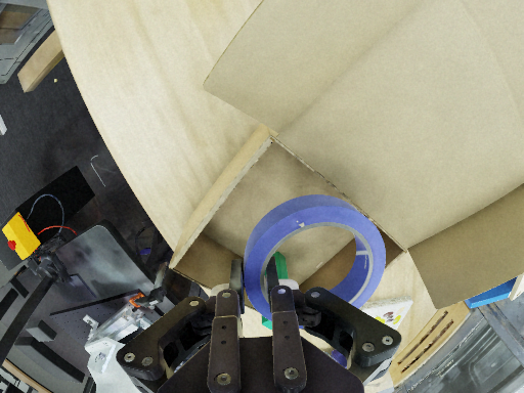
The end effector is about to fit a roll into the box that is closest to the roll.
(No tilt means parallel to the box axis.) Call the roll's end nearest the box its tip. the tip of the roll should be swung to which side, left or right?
right
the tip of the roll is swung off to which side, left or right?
left
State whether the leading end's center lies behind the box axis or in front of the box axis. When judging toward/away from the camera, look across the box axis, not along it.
In front
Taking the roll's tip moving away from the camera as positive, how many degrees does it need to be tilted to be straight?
-10°
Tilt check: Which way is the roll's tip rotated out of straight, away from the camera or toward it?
The tip is rotated 10° away from the camera.
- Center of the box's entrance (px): (294, 264)
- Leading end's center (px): (310, 258)
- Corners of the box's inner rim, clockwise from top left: (274, 139), (405, 250), (303, 329), (172, 267)
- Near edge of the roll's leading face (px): (296, 197)
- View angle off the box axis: 43 degrees
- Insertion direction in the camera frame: [-0.02, -0.45, 0.89]
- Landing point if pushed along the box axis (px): (307, 245)
